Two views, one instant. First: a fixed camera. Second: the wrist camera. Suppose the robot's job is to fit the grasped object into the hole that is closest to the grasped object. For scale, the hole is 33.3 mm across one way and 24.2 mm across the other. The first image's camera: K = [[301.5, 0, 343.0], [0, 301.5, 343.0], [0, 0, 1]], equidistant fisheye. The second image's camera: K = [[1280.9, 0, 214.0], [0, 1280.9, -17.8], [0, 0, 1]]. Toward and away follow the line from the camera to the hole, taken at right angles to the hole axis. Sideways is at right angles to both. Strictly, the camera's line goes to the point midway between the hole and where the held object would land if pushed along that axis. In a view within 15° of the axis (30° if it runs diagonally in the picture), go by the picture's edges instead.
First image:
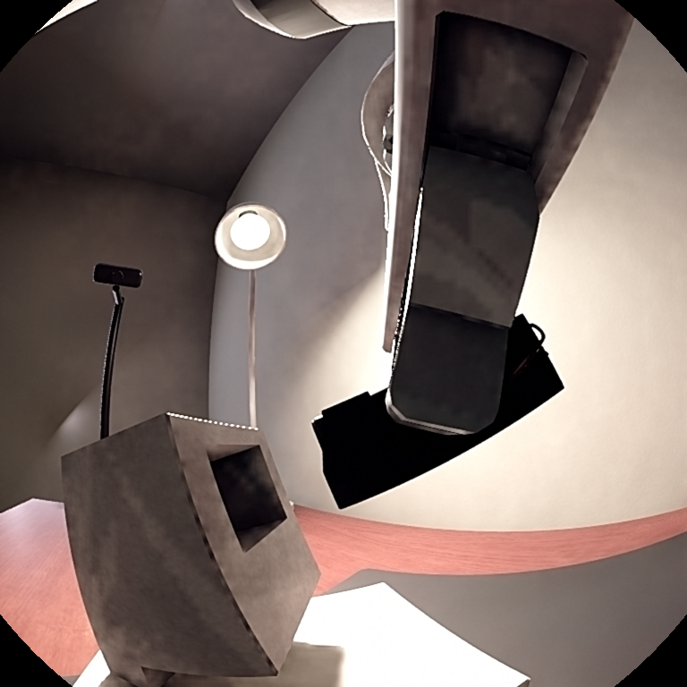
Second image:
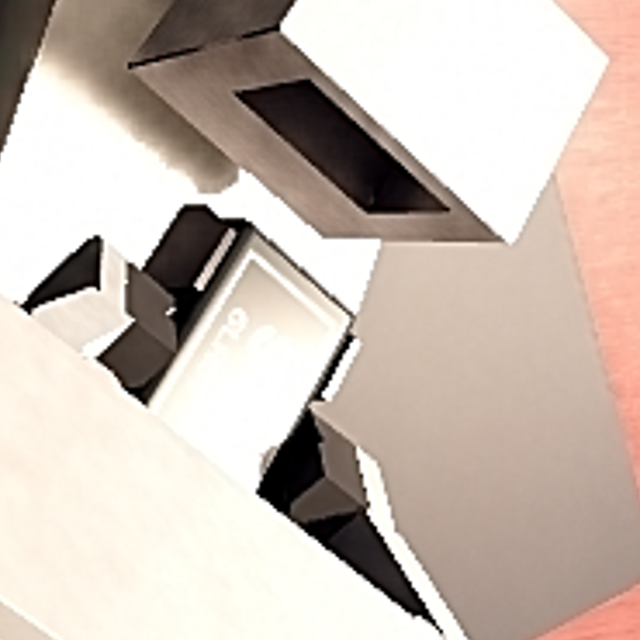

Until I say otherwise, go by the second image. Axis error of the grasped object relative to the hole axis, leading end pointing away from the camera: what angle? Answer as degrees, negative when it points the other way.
1
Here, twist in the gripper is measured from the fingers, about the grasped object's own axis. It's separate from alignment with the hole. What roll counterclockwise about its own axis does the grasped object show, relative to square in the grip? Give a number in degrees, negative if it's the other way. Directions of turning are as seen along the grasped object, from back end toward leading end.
-2
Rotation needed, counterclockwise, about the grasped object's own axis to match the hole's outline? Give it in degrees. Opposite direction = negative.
2
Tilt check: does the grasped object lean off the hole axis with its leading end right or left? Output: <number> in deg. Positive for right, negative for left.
-1
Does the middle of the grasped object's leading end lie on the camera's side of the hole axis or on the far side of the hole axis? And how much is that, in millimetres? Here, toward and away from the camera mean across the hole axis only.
Far side, 0.4 mm
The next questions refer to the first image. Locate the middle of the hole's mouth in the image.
[252, 489]
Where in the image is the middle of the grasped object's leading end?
[330, 463]
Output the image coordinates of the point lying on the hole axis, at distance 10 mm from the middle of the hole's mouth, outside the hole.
[287, 477]
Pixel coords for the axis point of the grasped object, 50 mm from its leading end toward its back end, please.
[506, 377]
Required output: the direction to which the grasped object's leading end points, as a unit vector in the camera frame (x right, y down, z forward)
[-0.92, 0.40, -0.05]
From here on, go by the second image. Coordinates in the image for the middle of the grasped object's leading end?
[274, 259]
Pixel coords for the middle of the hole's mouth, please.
[339, 150]
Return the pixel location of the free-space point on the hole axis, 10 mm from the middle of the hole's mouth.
[308, 200]
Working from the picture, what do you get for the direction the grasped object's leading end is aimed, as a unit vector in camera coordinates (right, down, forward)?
[0.52, -0.73, 0.44]
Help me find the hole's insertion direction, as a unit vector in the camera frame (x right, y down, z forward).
[0.53, -0.74, 0.42]
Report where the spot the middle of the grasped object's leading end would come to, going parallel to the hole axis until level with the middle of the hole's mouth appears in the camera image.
[340, 152]
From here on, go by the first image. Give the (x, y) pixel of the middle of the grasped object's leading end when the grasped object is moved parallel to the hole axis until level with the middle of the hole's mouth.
[253, 489]
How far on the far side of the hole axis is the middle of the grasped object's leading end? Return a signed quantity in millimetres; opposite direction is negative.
0.4
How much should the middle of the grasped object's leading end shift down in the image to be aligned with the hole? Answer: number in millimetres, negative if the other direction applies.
-0.3
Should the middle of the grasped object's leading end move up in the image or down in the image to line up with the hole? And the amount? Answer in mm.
Up, 0.3 mm
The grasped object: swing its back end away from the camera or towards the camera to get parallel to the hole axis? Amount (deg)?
0°
